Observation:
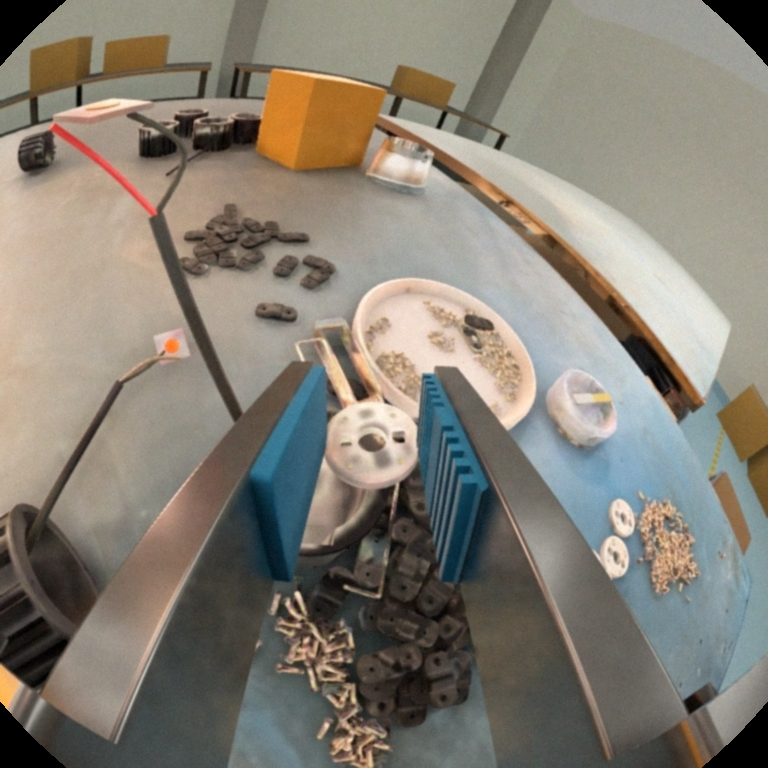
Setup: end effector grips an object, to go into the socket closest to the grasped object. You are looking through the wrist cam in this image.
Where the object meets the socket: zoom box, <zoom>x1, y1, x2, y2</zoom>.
<zoom>190, 340, 530, 680</zoom>
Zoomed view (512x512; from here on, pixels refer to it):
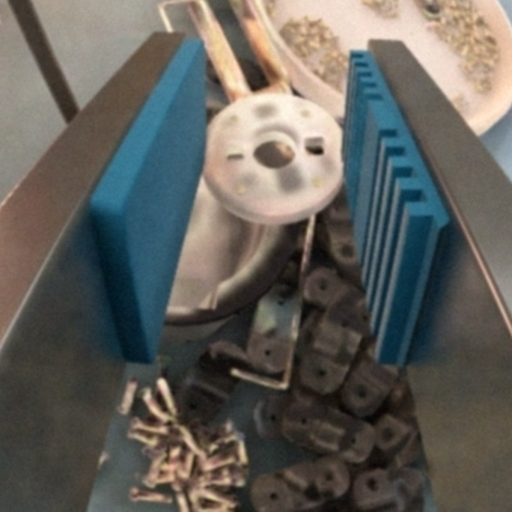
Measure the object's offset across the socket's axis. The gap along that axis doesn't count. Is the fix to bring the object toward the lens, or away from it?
Toward the lens, 7.5 mm.
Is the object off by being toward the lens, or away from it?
Away from the lens, 7.5 mm.
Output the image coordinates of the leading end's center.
[273, 158]
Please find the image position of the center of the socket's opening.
[177, 197]
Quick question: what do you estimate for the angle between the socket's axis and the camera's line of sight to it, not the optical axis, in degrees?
23
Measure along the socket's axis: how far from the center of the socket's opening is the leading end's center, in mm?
16.7 mm
